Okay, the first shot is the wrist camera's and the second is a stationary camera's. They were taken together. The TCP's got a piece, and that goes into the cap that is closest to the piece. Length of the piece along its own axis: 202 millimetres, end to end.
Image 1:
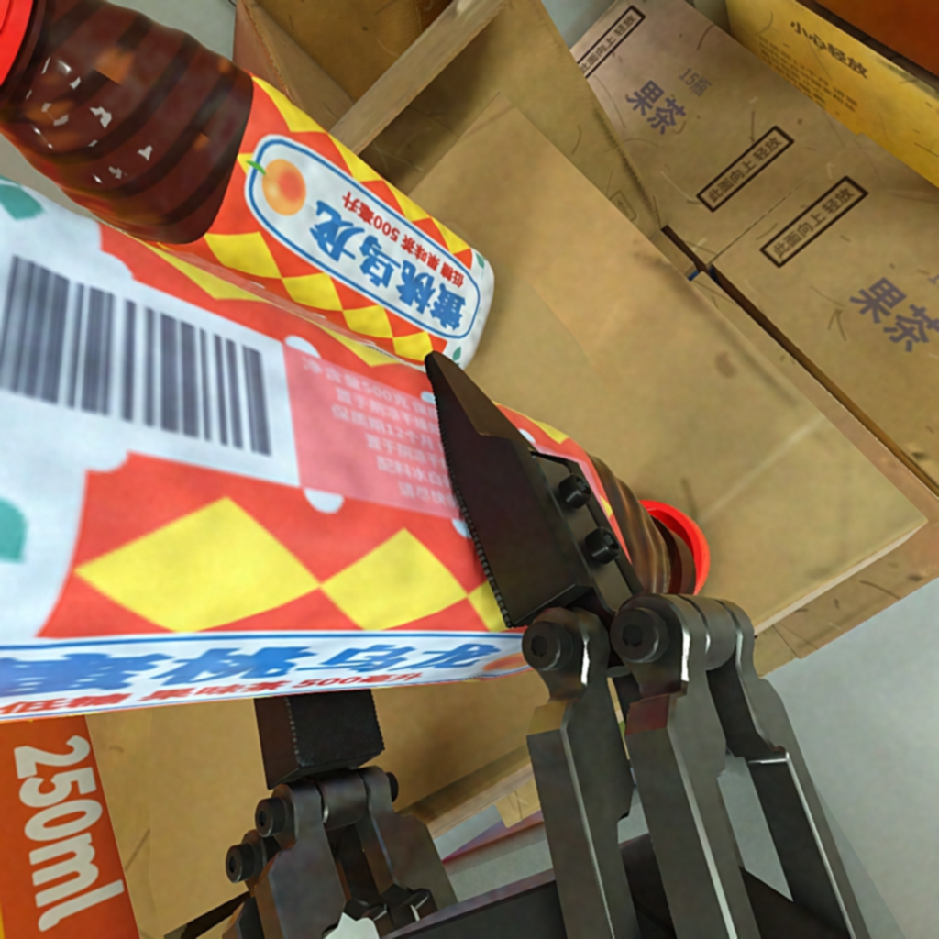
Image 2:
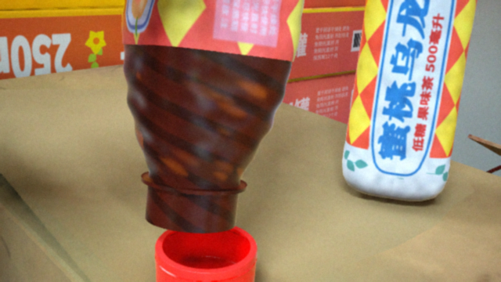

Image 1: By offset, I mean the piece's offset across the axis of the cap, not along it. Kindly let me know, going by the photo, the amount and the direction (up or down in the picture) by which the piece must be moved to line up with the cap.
Up, 6.3 mm

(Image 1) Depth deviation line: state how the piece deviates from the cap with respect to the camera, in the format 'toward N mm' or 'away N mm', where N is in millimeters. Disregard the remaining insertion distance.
toward 5.0 mm

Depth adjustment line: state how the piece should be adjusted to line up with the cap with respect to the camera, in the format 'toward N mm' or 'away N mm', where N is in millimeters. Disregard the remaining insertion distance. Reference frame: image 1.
away 5.0 mm

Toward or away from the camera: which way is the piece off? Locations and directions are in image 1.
Toward the camera

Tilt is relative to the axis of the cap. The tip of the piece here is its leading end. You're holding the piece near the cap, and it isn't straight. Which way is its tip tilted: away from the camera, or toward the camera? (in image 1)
toward

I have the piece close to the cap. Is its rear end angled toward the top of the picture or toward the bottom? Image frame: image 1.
Top

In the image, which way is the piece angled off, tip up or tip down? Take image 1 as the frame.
Tip down
